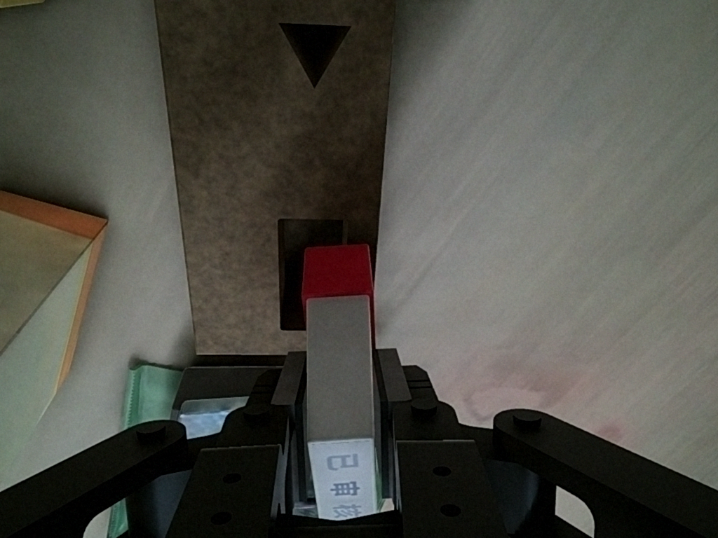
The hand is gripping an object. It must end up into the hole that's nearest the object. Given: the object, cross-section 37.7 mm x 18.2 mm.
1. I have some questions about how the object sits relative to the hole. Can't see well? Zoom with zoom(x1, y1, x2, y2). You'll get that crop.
zoom(130, 130, 510, 510)
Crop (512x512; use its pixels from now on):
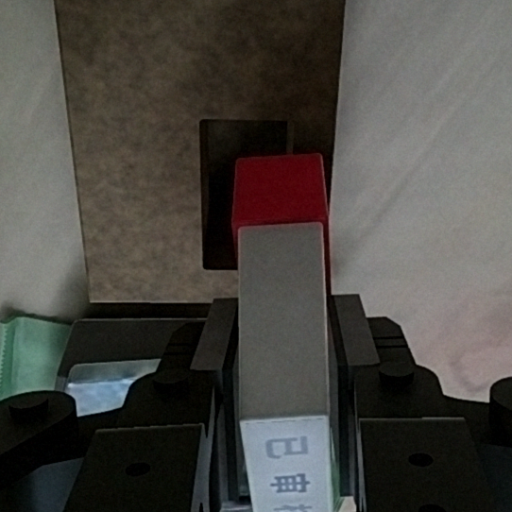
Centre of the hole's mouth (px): (246, 199)
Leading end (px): (284, 225)
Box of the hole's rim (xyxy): [199, 118, 294, 270]
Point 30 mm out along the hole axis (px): (243, 281)
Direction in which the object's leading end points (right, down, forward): [-0.04, -0.58, 0.81]
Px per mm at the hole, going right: 4.4
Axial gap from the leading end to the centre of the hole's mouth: 0.0050 m
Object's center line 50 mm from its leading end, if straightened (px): (293, 390)
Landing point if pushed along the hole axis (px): (283, 213)
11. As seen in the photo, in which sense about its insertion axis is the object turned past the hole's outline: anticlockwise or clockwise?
anticlockwise
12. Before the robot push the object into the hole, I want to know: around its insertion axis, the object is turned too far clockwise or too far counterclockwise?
Too far counterclockwise
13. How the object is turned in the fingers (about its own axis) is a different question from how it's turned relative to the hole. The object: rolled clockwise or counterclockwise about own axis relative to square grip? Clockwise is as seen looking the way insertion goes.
Counterclockwise
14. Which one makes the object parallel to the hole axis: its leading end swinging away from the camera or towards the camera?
Away
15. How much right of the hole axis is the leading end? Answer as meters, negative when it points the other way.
0.0085
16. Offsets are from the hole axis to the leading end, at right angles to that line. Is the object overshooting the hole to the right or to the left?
right
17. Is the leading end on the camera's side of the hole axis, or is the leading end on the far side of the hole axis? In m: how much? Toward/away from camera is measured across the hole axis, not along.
Far side, 0.0039 m
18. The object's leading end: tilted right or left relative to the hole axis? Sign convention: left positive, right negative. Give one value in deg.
-0.8
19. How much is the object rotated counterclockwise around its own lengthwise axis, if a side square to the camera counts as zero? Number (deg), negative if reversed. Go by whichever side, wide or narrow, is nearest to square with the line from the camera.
2.5
